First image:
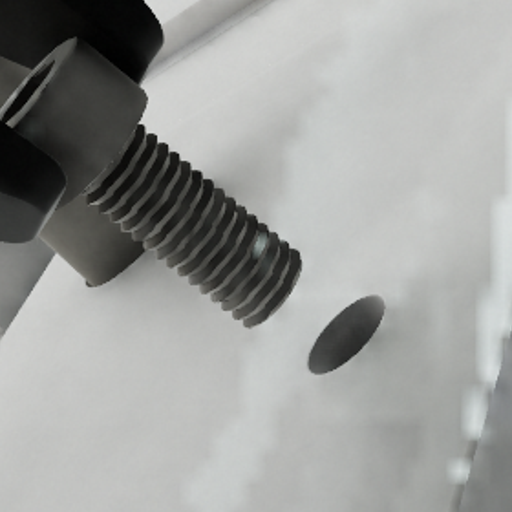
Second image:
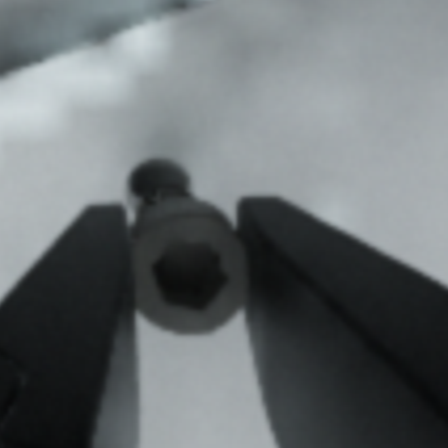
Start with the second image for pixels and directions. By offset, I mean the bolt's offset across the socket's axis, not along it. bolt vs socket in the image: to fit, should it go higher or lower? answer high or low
high

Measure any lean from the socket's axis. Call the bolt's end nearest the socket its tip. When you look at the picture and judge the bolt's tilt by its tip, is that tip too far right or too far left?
The tip is too far left.

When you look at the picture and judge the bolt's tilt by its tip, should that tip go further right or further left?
The tip should go further right.

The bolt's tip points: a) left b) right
a

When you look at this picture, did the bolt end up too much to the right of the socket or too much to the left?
right

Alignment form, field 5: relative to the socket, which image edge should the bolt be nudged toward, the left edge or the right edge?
Left edge

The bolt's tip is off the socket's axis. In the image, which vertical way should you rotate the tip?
Down
